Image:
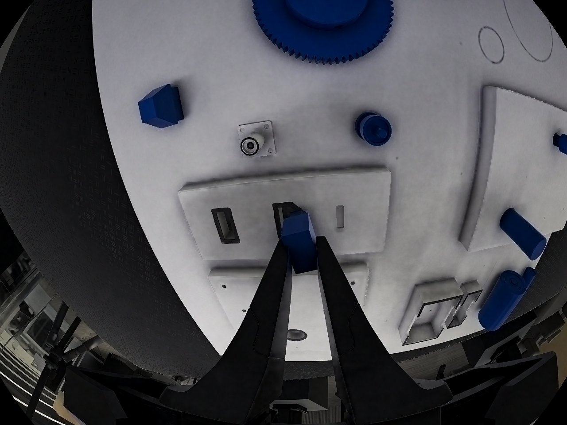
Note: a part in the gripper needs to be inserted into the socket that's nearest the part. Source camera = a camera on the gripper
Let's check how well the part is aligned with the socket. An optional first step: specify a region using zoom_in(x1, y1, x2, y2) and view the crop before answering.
zoom_in(250, 180, 350, 280)
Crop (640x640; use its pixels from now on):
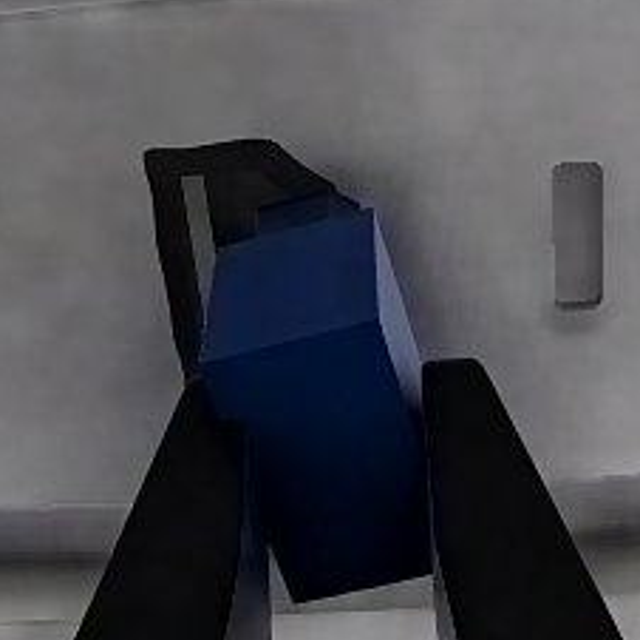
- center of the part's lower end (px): (334, 282)
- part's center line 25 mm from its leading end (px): (333, 460)
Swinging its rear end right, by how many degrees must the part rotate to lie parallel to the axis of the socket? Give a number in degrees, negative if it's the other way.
-1
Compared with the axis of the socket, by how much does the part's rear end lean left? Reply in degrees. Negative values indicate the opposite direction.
-1
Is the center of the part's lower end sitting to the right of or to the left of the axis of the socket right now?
right
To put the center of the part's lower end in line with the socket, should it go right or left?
left
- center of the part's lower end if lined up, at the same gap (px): (250, 285)
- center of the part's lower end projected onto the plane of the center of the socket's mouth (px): (335, 266)
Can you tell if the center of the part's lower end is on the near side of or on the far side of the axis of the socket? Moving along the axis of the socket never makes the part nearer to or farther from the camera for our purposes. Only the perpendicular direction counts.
near side
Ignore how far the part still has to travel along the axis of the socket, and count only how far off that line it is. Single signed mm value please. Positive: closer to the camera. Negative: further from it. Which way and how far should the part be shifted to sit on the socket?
-1.0
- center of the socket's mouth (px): (252, 269)
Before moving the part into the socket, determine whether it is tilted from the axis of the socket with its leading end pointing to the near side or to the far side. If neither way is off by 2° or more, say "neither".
far side
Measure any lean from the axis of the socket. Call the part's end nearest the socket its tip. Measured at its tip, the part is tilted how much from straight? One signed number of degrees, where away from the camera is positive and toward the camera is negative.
+4°
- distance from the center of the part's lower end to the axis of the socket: 7.0 mm
